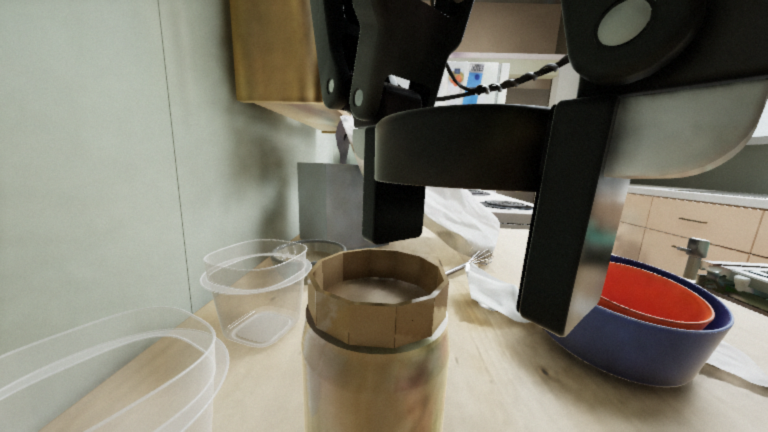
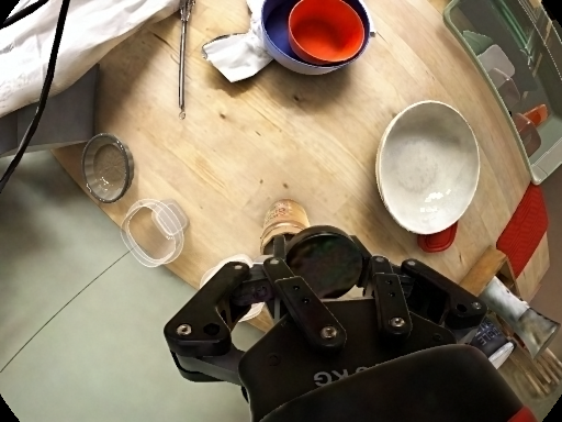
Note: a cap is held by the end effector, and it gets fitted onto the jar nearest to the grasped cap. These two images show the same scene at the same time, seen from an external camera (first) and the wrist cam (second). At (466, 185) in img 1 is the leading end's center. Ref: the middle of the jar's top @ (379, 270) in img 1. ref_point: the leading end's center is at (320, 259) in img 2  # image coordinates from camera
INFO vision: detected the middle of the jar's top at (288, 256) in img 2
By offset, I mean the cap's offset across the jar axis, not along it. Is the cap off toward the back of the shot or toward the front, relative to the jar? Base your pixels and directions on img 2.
Toward the front
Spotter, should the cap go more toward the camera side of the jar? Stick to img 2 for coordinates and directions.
No
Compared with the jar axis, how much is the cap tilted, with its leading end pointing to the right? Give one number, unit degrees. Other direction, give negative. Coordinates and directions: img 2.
1
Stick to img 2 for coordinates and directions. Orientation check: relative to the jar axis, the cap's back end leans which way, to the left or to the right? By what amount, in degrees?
left, 1°
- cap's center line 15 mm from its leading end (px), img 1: (471, 125)
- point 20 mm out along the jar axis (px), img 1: (381, 206)
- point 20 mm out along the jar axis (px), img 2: (289, 270)
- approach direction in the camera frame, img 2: [-0.01, -0.29, 0.96]
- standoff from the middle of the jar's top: 27.5 mm
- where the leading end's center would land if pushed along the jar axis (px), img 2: (314, 241)
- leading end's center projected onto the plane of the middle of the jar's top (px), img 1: (456, 283)
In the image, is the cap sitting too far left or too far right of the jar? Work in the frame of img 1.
Right
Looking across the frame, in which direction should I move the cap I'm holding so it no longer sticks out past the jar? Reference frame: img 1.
To the left.
